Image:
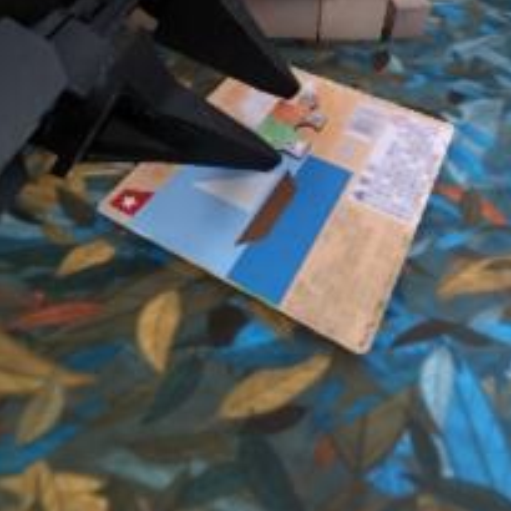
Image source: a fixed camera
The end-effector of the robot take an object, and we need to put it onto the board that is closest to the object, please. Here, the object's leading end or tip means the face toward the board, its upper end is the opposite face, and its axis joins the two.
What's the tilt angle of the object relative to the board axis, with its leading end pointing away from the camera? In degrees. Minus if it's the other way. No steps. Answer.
-1
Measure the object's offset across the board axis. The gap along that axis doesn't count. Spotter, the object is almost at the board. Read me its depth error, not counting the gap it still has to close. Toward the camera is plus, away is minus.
+6.1 mm
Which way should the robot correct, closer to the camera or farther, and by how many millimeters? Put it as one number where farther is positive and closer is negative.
+6.1 mm
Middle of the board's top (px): (294, 163)
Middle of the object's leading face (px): (289, 130)
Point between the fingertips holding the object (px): (286, 125)
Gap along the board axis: 32.9 mm
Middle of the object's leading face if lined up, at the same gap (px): (294, 121)
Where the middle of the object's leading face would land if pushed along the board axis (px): (289, 171)
